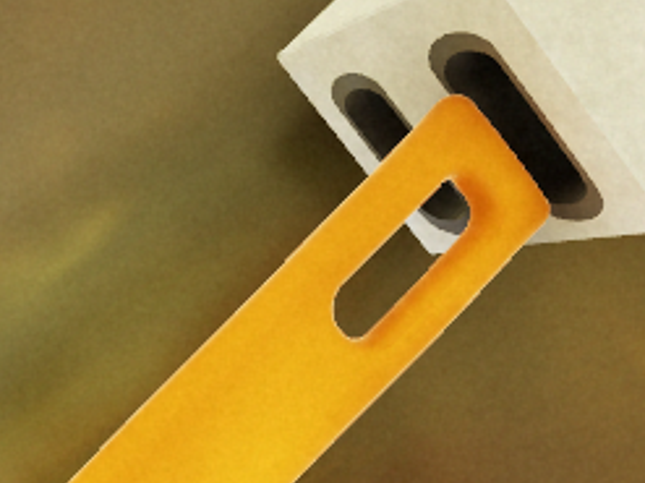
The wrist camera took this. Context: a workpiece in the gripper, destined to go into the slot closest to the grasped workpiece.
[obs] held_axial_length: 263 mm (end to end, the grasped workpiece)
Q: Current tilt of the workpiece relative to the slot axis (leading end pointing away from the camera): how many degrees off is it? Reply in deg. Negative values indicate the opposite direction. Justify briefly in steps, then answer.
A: If it were straight, the workpiece would be seen about 58° from end-on
It's seen about 57° from end-on
Its rear end leans 58 - 57 = 1° closer to the camera, so its leading end points farther from the camera
Answer: 1
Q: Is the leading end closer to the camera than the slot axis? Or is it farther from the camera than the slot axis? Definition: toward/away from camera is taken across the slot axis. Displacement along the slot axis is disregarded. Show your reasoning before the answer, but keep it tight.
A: Leading end at [503, 150], slot at [514, 129]
Gap along the axis ≈ 1.1 mm
Pushed straight in, it lands at [508, 144]
Its miss has a component of 14.9 px farther from the camera
Scale that way ≈ 4.61 px/mm
Offset = 14.9 / 4.61 = 3.2 mm
Answer: farther
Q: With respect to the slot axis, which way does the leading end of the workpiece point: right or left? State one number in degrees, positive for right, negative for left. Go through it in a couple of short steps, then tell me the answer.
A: Leading end at [503, 150]
50 mm back along its center line: [246, 423]
If it were straight, that would be at [239, 419]
The difference has a component of 6.6 px right
At about 8.39 px/mm, that's 6.6 / 8.39 = 0.8 mm
Its rear end leans asin(0.8 / 50) = 1° that way, so its leading end points left
Answer: -1
